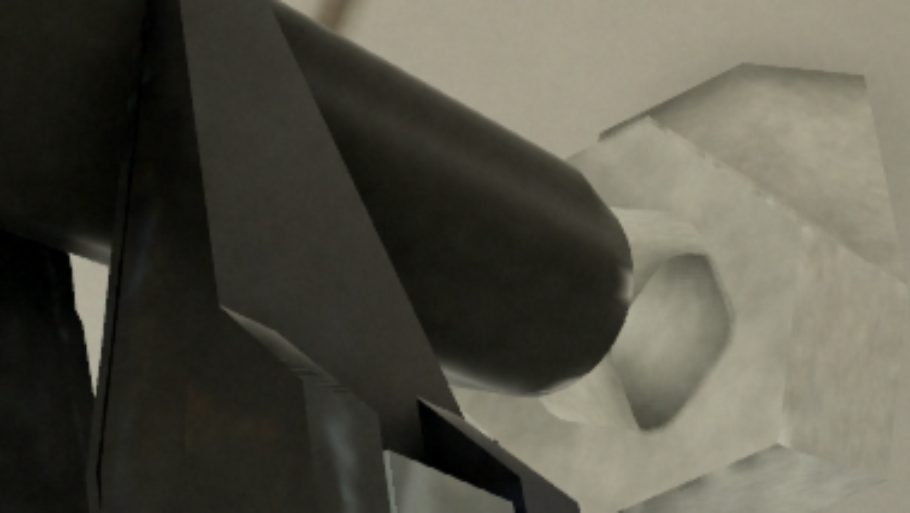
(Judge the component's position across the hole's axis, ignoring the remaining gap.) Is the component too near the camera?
Yes

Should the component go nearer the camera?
No

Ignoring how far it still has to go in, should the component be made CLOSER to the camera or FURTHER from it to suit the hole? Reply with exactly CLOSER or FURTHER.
FURTHER

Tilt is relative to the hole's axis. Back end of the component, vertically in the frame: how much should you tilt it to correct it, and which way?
2°, down

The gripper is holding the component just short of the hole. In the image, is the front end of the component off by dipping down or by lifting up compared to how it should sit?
down

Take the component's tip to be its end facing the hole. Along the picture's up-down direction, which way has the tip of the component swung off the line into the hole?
Downward

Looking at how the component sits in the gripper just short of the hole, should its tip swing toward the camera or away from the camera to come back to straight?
Its tip should swing 6° away from the camera.
